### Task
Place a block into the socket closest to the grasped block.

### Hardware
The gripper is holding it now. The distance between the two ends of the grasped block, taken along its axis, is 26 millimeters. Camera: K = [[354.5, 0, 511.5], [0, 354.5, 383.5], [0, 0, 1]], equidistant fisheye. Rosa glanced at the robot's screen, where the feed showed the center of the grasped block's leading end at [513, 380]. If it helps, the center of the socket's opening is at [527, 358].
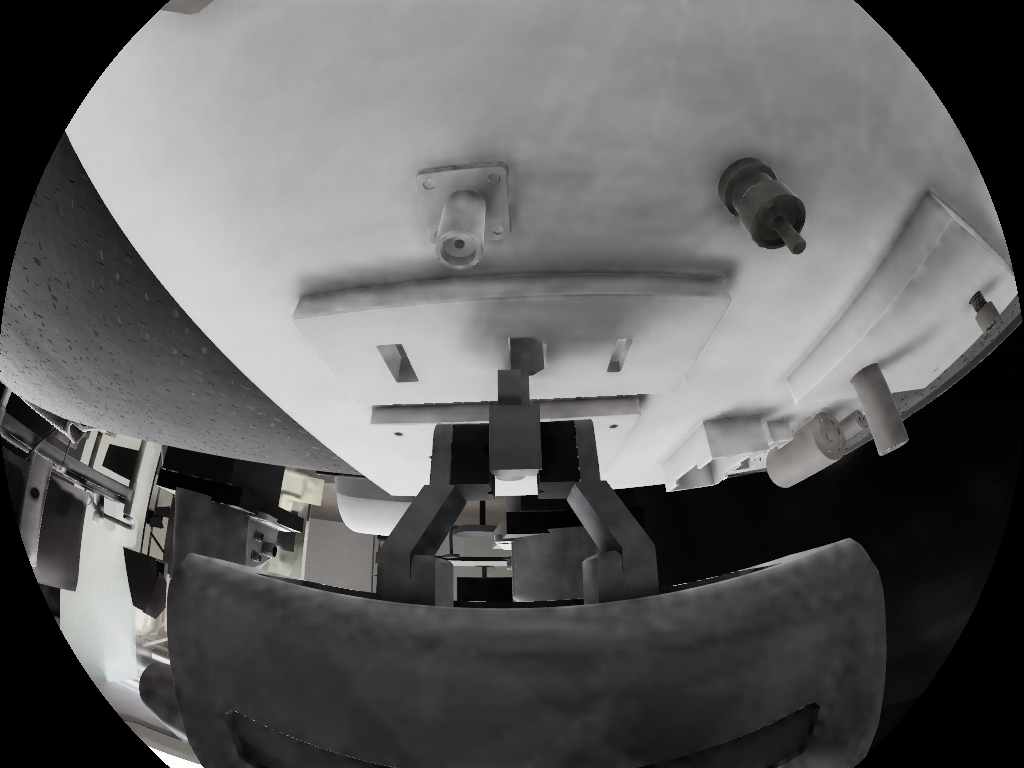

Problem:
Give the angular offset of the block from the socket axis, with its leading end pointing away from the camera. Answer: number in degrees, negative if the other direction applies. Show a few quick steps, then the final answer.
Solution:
If it were straight, the block would be seen about 58° from end-on
It's seen about 70° from end-on
Its tail end leans 70 - 58 = 12° farther from the camera, so its leading end points closer to the camera
So: -12
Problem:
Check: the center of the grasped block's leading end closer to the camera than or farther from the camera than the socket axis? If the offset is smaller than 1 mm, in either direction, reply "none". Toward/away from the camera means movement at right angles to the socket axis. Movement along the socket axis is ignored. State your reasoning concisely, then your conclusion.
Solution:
Leading end at [513, 380], socket at [527, 358]
Gap along the axis ≈ 5.2 mm
Pushed straight in, it lands at [512, 365]
Its miss has a component of 6.0 px farther from the camera
Scale that way ≈ 2.0 px/mm
Offset = 6.0 / 2.0 = 3.0 mm
So: farther
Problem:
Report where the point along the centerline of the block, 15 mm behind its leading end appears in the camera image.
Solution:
[514, 433]
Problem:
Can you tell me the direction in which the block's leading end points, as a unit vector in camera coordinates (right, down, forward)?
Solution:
[-0.02, -0.94, 0.33]
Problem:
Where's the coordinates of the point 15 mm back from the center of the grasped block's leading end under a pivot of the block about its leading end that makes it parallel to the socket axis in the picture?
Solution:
[514, 429]
